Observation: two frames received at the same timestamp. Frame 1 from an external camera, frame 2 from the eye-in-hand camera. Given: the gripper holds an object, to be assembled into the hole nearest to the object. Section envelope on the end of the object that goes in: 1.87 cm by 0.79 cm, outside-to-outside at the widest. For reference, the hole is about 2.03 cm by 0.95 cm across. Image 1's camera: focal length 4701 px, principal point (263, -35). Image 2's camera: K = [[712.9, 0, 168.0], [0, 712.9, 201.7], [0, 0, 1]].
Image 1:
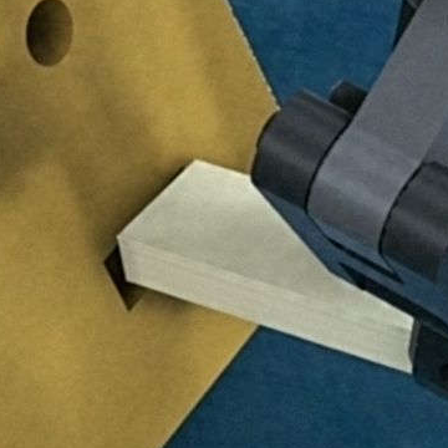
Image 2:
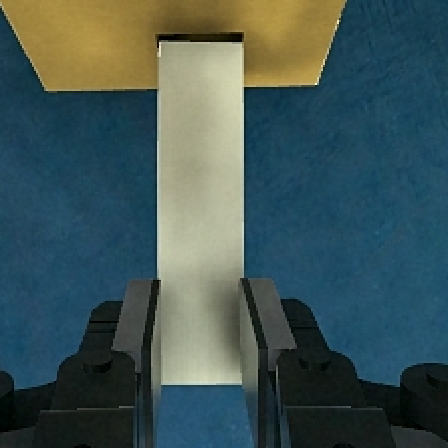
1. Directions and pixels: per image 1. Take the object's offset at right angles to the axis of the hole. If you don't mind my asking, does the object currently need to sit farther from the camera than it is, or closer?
farther
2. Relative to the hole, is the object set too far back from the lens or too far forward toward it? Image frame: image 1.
Too far forward toward the lens, 2.8 mm.
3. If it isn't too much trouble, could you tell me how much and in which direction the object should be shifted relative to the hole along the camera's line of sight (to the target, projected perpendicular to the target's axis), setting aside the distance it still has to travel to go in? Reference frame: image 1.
2.8 mm away from the camera
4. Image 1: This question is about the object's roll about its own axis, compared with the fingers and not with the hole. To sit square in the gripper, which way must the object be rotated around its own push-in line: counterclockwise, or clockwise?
It must be rotated counterclockwise, by 5.5 degrees.
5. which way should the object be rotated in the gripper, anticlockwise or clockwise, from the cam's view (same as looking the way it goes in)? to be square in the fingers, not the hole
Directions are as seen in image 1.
anticlockwise
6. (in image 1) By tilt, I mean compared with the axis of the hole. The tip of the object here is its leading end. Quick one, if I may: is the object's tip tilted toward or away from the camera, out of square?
Toward
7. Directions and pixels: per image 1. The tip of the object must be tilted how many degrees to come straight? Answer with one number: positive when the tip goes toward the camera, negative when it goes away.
-7.7°
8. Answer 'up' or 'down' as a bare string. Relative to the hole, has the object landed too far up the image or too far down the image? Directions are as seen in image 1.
up
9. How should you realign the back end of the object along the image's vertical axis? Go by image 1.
Tilt it up
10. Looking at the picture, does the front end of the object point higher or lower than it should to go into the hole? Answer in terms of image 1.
higher
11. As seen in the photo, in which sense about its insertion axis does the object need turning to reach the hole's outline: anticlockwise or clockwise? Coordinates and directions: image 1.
anticlockwise
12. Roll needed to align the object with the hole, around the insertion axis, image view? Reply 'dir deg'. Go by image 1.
ccw 7.0
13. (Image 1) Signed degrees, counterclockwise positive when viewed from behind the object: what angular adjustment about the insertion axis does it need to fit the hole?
+7.0
